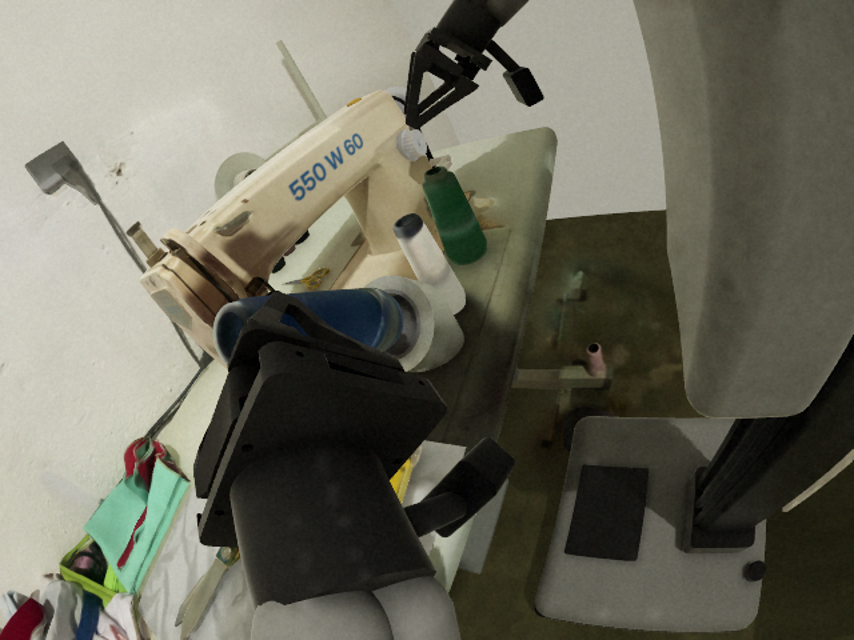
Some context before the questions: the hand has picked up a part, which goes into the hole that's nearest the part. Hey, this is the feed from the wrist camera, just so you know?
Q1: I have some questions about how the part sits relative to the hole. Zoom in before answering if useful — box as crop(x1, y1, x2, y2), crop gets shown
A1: crop(90, 120, 490, 520)
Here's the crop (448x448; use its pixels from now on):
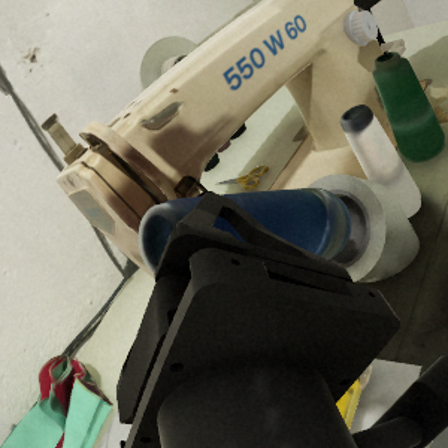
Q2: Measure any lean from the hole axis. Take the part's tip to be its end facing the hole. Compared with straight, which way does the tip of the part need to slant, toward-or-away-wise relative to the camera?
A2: Toward the camera
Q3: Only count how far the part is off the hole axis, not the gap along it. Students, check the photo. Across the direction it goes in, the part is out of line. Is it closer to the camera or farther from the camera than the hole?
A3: Closer
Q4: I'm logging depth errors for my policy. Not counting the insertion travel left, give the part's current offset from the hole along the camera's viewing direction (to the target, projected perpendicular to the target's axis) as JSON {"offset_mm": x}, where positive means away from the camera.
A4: {"offset_mm": -6.7}
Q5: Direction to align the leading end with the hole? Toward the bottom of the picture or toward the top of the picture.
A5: down
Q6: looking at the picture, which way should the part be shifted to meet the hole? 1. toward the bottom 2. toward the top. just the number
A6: 1
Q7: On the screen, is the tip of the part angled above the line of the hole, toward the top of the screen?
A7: Yes
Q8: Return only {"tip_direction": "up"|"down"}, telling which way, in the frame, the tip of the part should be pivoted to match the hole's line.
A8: {"tip_direction": "down"}
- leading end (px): (322,224)
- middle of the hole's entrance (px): (334,229)
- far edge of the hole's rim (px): (304,228)
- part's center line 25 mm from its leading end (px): (304,226)
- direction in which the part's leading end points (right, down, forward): [0.37, -0.05, 0.93]
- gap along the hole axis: 27.7 mm
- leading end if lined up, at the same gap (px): (315,229)
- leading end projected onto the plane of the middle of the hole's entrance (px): (341,225)
